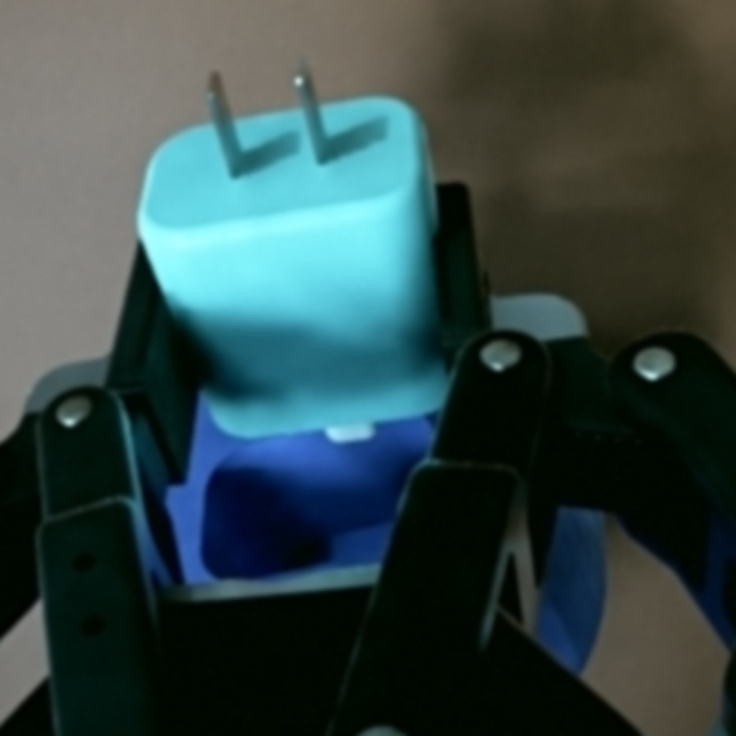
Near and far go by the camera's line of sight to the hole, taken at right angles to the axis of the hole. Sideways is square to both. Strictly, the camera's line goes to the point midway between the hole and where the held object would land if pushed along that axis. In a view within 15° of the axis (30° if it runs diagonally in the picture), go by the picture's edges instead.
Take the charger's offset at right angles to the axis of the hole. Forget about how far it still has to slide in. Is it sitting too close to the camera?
No
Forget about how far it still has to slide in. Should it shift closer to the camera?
Yes
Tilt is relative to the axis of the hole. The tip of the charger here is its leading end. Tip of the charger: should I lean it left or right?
Right.
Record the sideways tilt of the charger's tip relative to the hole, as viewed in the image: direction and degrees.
Left, 10°
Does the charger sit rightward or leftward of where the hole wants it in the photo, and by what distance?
Rightward, 11.8 mm
